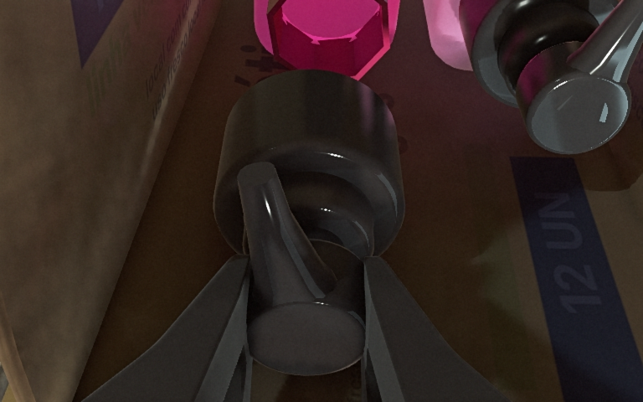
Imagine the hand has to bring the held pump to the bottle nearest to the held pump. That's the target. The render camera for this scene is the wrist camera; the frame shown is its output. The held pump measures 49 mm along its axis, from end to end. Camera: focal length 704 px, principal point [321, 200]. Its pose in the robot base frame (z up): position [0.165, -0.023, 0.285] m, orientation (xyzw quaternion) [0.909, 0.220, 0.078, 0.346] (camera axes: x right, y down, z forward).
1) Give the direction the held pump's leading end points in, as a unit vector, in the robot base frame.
[-0.02, 0.02, -1.00]
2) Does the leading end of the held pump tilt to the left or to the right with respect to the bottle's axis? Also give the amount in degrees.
0°
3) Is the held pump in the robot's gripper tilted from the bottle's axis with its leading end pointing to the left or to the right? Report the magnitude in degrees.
0°
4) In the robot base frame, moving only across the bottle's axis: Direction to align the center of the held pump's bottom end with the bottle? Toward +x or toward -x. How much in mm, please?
0.4 mm -x
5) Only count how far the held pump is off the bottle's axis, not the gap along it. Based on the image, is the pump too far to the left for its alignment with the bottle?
Yes
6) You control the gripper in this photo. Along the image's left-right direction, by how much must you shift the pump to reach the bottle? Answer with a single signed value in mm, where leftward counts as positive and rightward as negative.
-3.4 mm
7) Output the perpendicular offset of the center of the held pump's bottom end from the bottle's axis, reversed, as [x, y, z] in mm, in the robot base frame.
[-0.4, 8.7, 0.0]
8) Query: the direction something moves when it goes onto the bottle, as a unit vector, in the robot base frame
[0.00, 0.00, -1.00]
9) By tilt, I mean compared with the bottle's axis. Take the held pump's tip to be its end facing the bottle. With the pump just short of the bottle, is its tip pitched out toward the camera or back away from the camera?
Out toward the camera
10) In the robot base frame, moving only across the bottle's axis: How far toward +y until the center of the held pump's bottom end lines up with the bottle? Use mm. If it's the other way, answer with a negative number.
8.7
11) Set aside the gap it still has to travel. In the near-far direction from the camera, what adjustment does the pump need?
Move it nearer the camera.
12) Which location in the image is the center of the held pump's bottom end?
[311, 142]
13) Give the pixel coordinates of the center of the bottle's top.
[329, 31]
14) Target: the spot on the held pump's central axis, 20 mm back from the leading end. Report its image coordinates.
[309, 210]
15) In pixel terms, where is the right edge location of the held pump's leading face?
[396, 144]
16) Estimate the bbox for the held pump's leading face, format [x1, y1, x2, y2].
[225, 69, 396, 204]
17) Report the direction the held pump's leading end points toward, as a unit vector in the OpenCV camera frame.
[0.00, -0.68, 0.73]
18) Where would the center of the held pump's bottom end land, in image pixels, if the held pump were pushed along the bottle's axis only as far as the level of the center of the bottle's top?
[314, 61]
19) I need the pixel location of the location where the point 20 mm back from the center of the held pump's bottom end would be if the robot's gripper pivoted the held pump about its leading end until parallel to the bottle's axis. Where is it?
[308, 207]
